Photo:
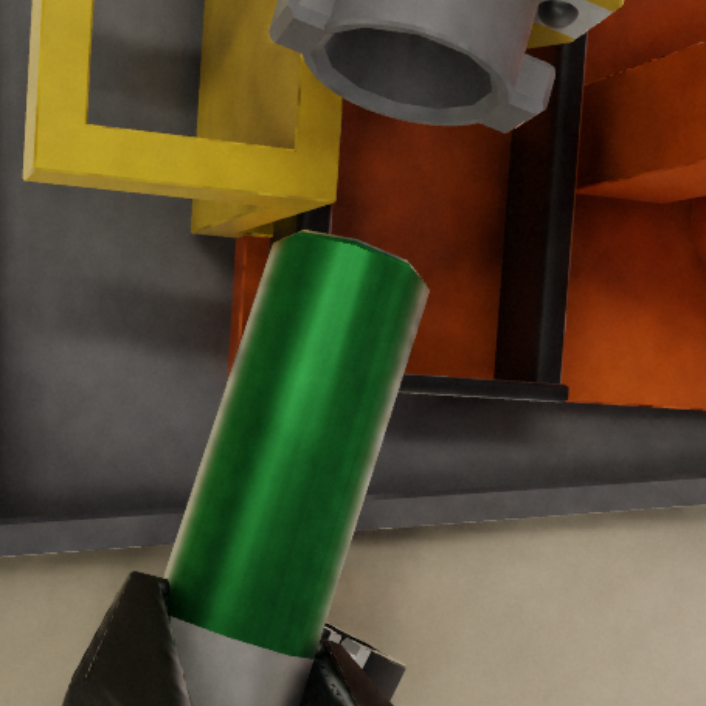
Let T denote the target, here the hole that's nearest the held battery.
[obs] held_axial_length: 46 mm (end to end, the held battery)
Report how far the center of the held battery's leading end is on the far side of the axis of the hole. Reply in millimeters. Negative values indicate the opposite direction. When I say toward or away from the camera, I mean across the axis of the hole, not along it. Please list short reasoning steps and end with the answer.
Leading end at [353, 258], hole at [404, 78]
Gap along the axis ≈ 17.3 mm
Pushed straight in, it lands at [402, 86]
Its miss has a component of 8.5 px farther from the camera
Scale that way ≈ 4.55 px/mm
Offset = 8.5 / 4.55 = 1.9 mm
=> 1.9

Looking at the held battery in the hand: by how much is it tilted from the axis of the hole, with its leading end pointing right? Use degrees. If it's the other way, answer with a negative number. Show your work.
Leading end at [353, 258]
30 mm back along its center line: [253, 568]
If it were straight, that would be at [264, 571]
The difference has a component of 10.7 px left
At about 11.12 px/mm, that's 10.7 / 11.12 = 1.0 mm
Its back end leans asin(1.0 / 30) = 2° that way, so its leading end points right
=> 2

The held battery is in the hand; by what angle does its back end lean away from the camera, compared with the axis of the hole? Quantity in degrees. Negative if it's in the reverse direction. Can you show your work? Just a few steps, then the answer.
If it were straight, the held battery would be seen about 74° from end-on
It's seen about 76° from end-on
Its back end leans 76 - 74 = 2° farther from the camera, so its leading end points closer to the camera
=> 2

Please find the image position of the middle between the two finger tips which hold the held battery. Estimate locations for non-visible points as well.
[225, 627]

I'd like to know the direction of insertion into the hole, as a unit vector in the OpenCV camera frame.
[0.28, -0.95, 0.11]

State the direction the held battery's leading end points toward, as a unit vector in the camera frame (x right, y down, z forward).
[0.31, -0.95, 0.09]

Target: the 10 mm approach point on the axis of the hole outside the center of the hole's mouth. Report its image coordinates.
[375, 178]
